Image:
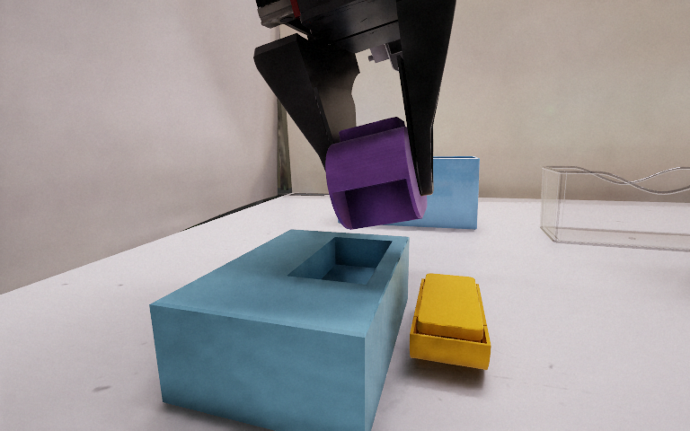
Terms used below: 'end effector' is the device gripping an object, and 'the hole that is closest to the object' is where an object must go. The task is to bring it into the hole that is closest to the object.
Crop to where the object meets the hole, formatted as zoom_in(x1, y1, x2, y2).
zoom_in(190, 50, 570, 430)
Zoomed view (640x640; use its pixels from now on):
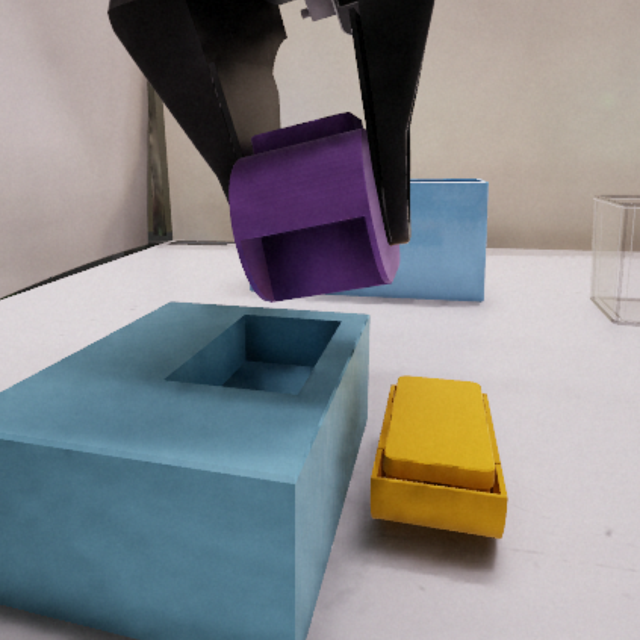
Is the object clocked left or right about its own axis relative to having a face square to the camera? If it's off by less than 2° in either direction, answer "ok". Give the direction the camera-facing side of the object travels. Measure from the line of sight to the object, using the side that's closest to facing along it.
left
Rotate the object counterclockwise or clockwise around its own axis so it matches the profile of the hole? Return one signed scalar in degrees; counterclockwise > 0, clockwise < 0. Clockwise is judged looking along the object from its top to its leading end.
0
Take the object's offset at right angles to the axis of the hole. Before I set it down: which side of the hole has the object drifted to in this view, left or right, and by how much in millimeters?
Right, 21.3 millimeters
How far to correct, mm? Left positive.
21.3 mm
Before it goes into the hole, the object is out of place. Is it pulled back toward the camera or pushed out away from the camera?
Pulled back
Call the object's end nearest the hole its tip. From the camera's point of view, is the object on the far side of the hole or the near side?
The near side
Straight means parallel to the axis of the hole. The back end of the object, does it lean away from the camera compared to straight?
Yes
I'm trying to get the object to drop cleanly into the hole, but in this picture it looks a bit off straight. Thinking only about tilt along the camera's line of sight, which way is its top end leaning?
Away from the camera
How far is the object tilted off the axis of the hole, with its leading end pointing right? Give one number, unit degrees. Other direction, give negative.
12
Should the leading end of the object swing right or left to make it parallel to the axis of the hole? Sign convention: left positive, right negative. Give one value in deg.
12
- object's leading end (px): (338, 282)
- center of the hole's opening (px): (265, 346)
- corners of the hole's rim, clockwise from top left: (162, 380), (244, 314), (341, 321), (297, 394)
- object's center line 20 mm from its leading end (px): (324, 211)
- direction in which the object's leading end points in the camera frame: [0.21, 0.97, 0.12]
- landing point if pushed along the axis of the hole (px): (337, 358)
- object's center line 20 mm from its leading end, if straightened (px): (340, 210)
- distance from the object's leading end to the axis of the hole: 2.36 cm
